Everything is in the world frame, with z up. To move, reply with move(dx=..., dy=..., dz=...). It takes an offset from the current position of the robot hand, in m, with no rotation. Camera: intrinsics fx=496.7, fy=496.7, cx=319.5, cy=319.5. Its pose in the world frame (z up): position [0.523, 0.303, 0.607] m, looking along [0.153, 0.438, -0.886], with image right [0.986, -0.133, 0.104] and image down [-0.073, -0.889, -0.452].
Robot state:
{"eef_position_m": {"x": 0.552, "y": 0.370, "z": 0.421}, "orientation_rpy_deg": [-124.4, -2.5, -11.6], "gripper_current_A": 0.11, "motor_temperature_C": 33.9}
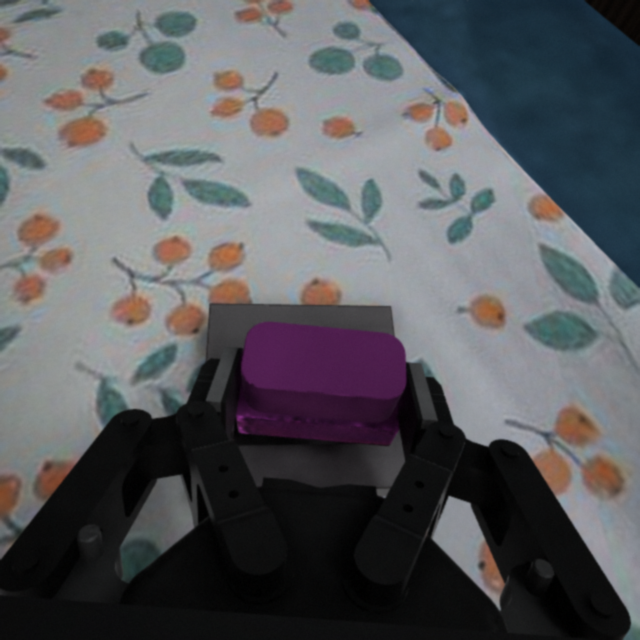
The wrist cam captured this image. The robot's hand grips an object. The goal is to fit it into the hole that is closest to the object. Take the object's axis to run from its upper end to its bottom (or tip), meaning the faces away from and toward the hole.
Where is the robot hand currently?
{"x": 0.552, "y": 0.370, "z": 0.421}

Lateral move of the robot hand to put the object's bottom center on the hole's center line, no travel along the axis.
move(dx=-0.003, dy=0.003, dz=0.000)

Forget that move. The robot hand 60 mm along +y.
move(dx=0.000, dy=0.060, dz=0.000)
